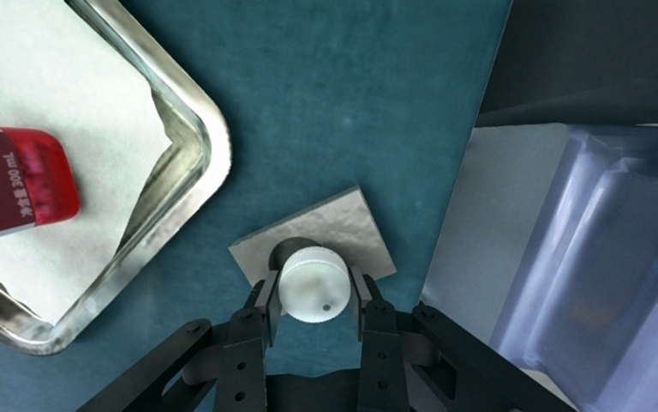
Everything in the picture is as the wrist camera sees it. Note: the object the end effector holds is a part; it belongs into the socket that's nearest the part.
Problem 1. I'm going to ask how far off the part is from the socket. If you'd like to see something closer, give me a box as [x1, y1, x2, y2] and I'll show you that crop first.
[240, 190, 420, 370]
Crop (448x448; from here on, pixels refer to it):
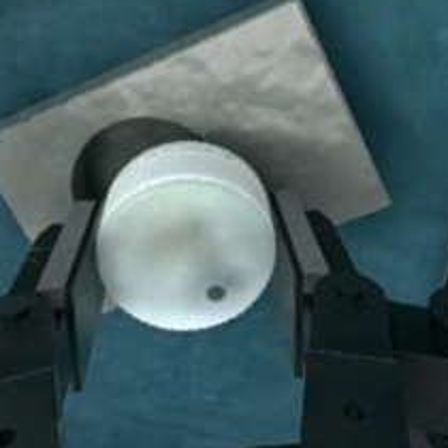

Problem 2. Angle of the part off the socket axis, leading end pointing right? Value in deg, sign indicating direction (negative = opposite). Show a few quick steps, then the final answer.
Leading end at (187, 213)
10 mm back along its center line: (186, 237)
If it were straight, that would be at (182, 237)
The difference has a component of 4.3 px right
At about 4.25 px/mm, that's 4.3 / 4.25 = 1.0 mm
Its rear end leans asin(1.0 / 10) = 6° that way, so its leading end points left
=> -6

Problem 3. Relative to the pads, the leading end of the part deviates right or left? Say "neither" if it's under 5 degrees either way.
neither

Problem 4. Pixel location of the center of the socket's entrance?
(149, 190)

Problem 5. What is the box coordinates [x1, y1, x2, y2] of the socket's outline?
[71, 116, 229, 259]

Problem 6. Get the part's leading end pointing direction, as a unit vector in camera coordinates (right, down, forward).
[-0.05, -0.28, 0.96]

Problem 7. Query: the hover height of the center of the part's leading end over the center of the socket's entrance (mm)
5.8 mm

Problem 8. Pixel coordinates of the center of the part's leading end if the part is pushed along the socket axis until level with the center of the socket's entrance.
(189, 200)
